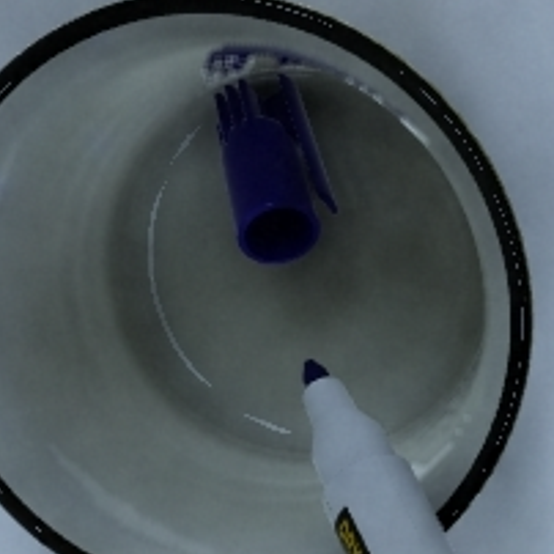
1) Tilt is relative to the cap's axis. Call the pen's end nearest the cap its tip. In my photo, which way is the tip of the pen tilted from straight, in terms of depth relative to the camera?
Away from the camera

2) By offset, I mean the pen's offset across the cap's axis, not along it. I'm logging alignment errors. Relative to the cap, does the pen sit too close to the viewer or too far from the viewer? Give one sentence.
It sits too close to the viewer.

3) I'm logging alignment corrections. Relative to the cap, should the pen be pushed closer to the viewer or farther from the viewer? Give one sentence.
It should be pushed farther from the viewer.

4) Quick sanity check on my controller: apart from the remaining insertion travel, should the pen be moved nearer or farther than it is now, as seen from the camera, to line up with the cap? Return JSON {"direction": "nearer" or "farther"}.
{"direction": "farther"}

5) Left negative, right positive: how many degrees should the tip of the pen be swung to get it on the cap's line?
9°

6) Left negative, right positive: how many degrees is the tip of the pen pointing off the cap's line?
-9°
